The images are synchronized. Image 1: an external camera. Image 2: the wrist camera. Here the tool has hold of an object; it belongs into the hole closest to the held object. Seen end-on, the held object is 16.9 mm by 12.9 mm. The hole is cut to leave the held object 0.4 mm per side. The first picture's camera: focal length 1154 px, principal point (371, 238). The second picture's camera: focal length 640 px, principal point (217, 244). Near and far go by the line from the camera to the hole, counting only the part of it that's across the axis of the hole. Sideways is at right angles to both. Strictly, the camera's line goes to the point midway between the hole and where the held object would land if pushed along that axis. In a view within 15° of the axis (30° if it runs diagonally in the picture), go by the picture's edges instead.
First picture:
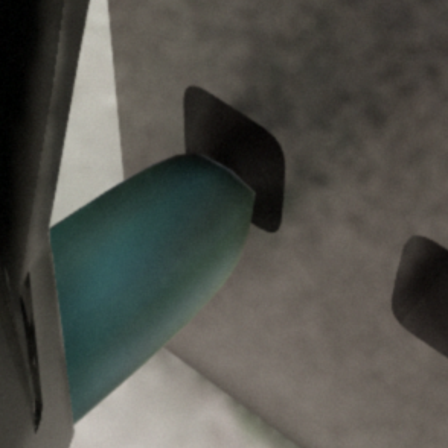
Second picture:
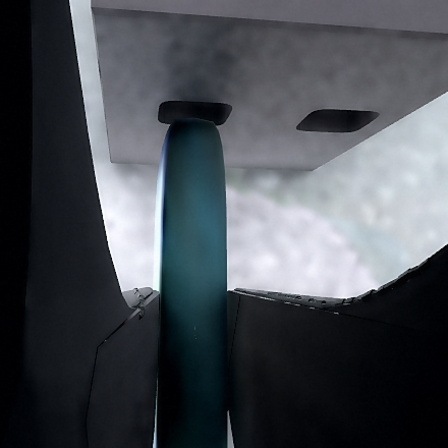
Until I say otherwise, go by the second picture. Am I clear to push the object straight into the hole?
Not yet. Swing the object's rear end 10° farther from the camera, pivoting on its leading end. Twist it 4° counterclockwise, as seen from its rear end. Move the object 0.6 mm right and 5.9 mm closer to the camera. Then push it straight in.
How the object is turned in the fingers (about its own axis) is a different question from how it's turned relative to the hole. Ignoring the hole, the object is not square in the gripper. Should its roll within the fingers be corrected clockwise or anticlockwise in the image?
Anticlockwise
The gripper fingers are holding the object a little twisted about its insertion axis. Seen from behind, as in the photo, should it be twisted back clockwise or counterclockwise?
Counterclockwise
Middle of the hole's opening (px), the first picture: (233, 162)
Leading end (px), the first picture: (228, 198)
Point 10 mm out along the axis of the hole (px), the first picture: (170, 220)
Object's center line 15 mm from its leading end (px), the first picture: (134, 271)
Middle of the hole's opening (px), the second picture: (193, 114)
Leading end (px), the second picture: (190, 125)
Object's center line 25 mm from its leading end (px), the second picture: (189, 245)
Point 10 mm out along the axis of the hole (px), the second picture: (192, 165)
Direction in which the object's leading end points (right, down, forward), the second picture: [0.00, -0.97, 0.23]
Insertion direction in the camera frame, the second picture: [0.01, -1.00, 0.06]
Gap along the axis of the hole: 0.6 mm
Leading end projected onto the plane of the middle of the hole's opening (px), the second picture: (190, 121)
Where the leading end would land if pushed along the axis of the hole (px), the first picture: (231, 194)
